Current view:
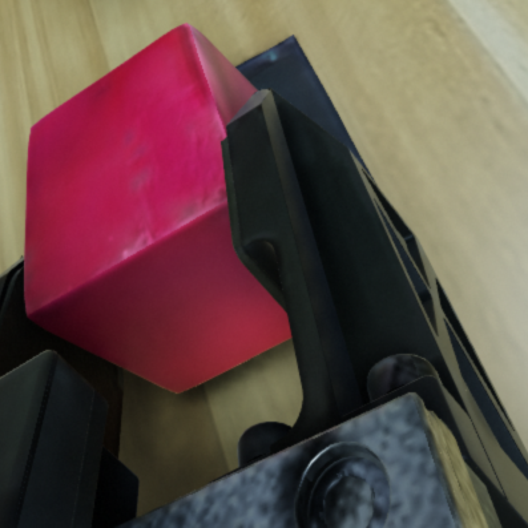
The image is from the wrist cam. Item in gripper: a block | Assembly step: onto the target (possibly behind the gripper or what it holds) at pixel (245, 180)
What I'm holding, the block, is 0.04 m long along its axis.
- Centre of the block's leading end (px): (243, 252)
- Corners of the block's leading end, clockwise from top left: (150, 215), (297, 128), (373, 301), (179, 398)
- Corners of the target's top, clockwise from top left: (124, 130), (292, 28), (414, 248), (191, 357)
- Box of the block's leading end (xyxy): [150, 128, 373, 398]
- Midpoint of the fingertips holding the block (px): (177, 158)
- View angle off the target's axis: 28°
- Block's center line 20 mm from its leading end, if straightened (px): (195, 231)
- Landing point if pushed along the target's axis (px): (259, 259)
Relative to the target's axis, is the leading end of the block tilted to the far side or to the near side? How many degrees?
13° to the near side
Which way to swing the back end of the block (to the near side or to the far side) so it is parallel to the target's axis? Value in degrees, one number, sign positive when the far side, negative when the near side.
-13
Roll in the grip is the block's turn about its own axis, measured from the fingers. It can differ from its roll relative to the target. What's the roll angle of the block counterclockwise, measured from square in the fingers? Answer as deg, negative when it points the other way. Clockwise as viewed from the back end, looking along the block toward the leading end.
0
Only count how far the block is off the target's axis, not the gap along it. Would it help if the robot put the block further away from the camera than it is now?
Yes
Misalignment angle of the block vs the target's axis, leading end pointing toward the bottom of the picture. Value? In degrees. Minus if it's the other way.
8
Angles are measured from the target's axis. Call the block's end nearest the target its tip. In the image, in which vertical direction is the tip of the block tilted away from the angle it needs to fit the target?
Down
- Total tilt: 15°
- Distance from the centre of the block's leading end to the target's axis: 16.8 mm
